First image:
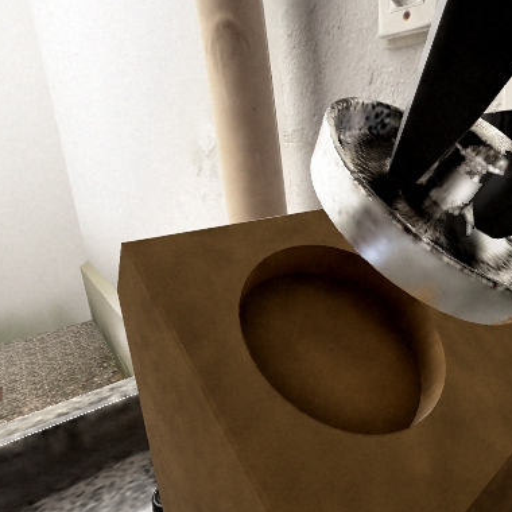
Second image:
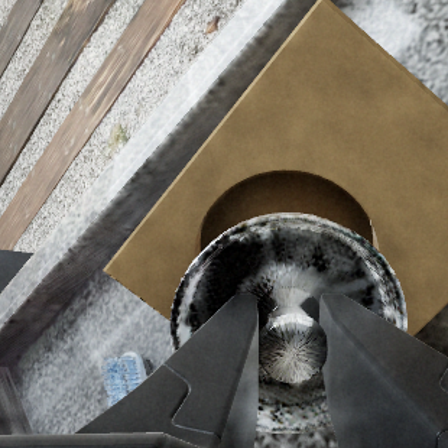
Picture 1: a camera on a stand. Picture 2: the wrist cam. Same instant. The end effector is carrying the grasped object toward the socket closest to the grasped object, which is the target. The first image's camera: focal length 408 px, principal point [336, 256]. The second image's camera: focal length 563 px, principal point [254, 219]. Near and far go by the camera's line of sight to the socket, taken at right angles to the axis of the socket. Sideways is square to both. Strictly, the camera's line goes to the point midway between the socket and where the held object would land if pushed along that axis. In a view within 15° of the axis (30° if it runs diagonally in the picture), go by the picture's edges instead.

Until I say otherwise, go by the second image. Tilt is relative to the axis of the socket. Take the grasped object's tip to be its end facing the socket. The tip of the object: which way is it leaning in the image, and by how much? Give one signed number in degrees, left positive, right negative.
5°

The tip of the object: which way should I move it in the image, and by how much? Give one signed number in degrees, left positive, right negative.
-5°

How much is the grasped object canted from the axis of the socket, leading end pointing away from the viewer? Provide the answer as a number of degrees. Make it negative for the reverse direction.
2

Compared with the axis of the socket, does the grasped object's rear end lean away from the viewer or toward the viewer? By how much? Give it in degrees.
2° toward
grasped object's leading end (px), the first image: [424, 219]
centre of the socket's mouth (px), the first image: [349, 323]
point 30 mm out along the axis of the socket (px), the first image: [423, 218]
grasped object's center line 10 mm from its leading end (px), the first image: [463, 172]
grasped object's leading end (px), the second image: [285, 313]
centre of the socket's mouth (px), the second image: [285, 260]
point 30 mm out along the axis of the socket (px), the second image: [284, 312]
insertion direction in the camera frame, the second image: [0.06, -0.28, 0.96]
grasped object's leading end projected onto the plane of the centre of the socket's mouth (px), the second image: [286, 261]
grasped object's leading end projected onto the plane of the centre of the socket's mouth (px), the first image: [350, 324]

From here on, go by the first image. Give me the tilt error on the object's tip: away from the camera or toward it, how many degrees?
Toward the camera, 3°

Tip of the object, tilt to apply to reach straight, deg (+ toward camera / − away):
-3°

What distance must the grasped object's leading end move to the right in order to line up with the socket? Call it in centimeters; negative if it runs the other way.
-0.03
